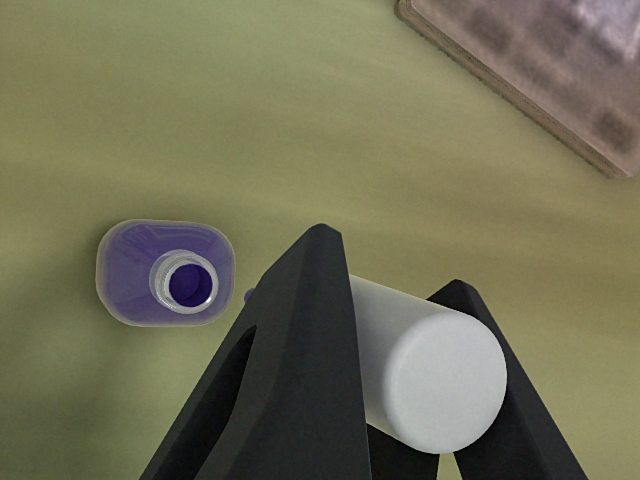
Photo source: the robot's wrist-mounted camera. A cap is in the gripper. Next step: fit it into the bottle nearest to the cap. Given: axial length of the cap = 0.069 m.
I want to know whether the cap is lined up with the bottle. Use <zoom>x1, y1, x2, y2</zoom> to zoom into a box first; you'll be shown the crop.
<zoom>130, 180, 300, 350</zoom>
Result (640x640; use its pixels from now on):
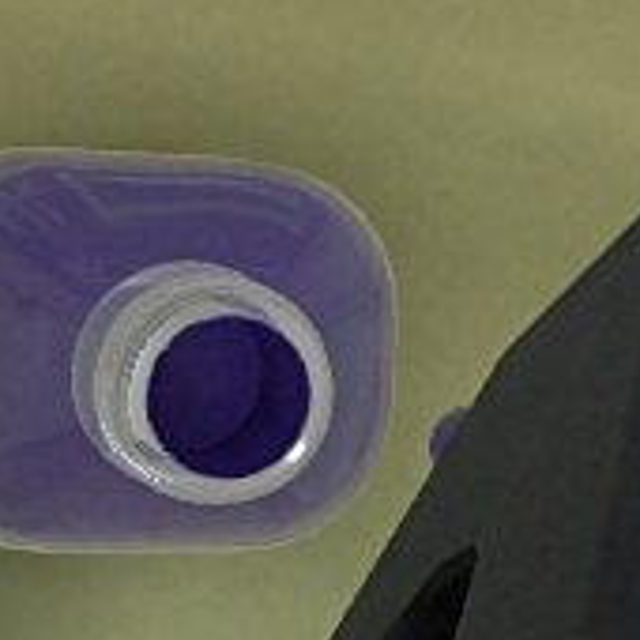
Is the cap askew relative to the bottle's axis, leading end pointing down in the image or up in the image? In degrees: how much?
Unclear from this view: somewhere between 31° up and 23° down. A closer look or another angle would help.
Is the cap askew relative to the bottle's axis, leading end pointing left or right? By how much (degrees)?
Unclear from this view: somewhere between 22° left and 32° right. A closer look or another angle would help.
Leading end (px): [460, 442]
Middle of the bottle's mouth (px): [229, 397]
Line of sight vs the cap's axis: 18°
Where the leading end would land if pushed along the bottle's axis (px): [342, 389]
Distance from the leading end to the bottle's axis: 6.4 mm
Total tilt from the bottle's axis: 0°
